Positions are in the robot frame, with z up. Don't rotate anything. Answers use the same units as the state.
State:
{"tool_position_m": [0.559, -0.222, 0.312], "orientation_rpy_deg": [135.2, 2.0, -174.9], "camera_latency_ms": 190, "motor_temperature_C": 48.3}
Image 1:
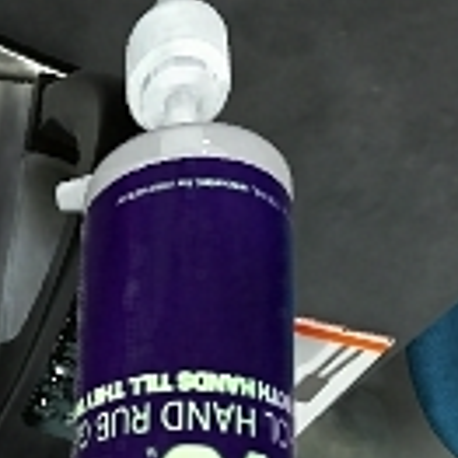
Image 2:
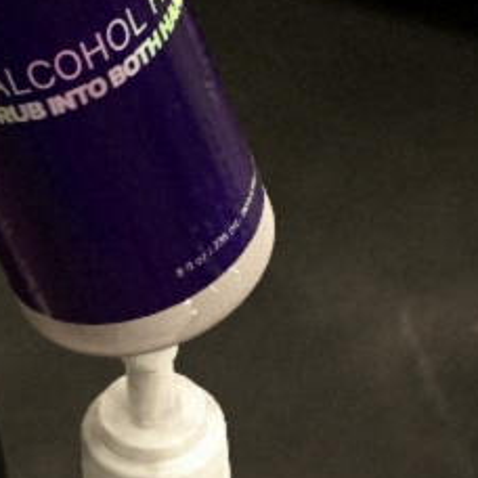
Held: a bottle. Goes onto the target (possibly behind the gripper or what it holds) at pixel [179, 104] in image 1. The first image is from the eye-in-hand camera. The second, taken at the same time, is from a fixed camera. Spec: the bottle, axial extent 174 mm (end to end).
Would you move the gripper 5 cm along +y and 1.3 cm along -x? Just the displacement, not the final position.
[-0.013, 0.050, 0.000]
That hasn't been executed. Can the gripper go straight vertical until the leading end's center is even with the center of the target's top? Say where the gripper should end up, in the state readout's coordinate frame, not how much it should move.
[0.559, -0.222, 0.278]
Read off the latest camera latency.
190 ms
